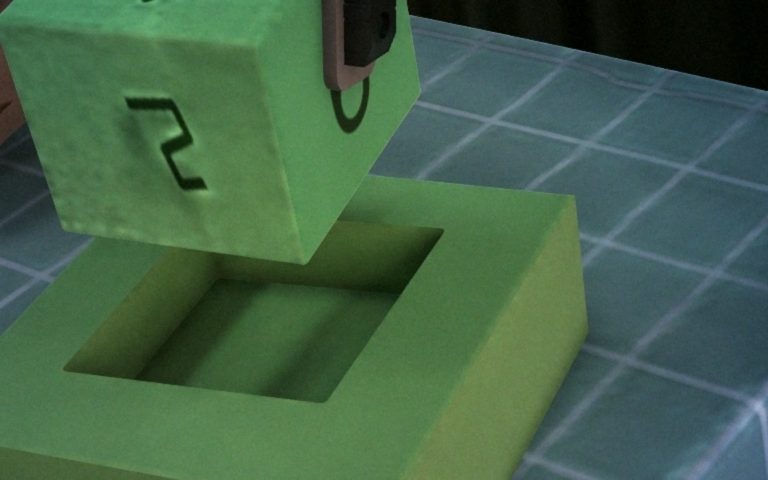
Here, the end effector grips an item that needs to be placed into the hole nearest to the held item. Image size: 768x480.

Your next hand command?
Swing the item's rear end 7° away from the viewer, pivoting on its lower end. Move the item 0.41 cm to the left and 1.29 cm toward the viewer. Then slide it straight in.
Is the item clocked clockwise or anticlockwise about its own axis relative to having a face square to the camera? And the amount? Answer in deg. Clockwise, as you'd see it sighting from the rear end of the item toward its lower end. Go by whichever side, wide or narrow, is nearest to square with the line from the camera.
clockwise, 35°
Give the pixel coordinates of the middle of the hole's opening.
x=259, y=297
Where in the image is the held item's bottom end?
x=247, y=161
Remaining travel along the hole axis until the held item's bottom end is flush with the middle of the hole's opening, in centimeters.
3.30 cm
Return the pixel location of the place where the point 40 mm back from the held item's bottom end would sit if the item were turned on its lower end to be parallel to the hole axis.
x=217, y=21
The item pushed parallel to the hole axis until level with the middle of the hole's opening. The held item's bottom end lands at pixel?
x=269, y=268
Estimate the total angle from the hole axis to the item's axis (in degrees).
7°
